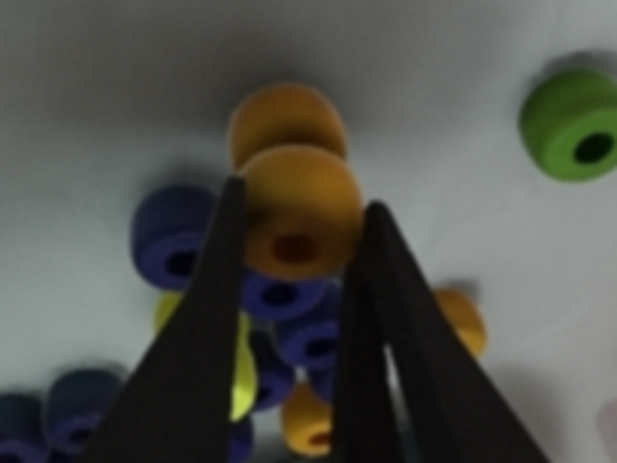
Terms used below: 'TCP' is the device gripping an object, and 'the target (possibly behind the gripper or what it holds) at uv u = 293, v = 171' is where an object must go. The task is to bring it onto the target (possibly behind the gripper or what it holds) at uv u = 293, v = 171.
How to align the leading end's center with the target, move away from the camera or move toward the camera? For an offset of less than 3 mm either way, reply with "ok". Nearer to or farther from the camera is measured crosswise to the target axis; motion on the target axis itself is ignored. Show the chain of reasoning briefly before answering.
Leading end at (296, 181), target at (293, 171)
Gap along the axis ≈ 8.3 mm
Pushed straight on, it lands at (290, 157)
Its miss has a component of 14.1 px toward the camera
Scale that way ≈ 3.16 px/mm
Offset = 14.1 / 3.16 = 4.5 mm
Final answer: away
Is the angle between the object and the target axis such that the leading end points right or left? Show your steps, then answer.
Leading end at (296, 181)
10 mm back along its center line: (296, 217)
If it were straight, that would be at (304, 213)
The difference has a component of 8.6 px left
At about 4.72 px/mm, that's 8.6 / 4.72 = 1.8 mm
Its rear end leans asin(1.8 / 10) = 10° that way, so its leading end points right
Final answer: right
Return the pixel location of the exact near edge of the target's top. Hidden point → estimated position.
(283, 130)
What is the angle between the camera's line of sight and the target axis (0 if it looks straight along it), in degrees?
43°
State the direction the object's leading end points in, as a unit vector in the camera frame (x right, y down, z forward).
[0.01, -0.75, 0.66]
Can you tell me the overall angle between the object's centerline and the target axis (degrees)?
11°
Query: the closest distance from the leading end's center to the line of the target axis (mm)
4.5 mm
